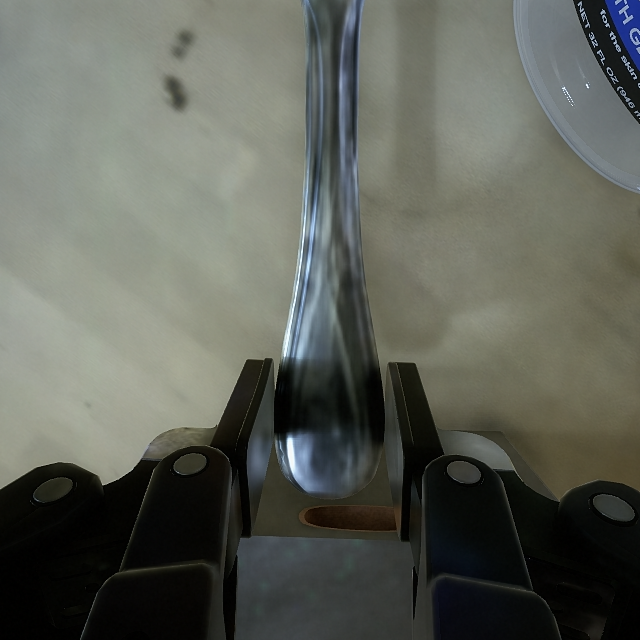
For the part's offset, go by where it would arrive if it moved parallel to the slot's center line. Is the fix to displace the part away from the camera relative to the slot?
Yes
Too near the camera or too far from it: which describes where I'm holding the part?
Too near the camera.
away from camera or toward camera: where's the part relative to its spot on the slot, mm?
toward camera, 2.0 mm
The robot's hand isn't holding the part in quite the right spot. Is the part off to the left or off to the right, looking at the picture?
It's off to the left.
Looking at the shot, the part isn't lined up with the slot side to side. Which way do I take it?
Right
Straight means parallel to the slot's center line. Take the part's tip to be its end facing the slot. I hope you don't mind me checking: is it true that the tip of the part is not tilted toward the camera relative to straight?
No
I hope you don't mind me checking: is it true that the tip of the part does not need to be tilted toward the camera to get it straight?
Yes
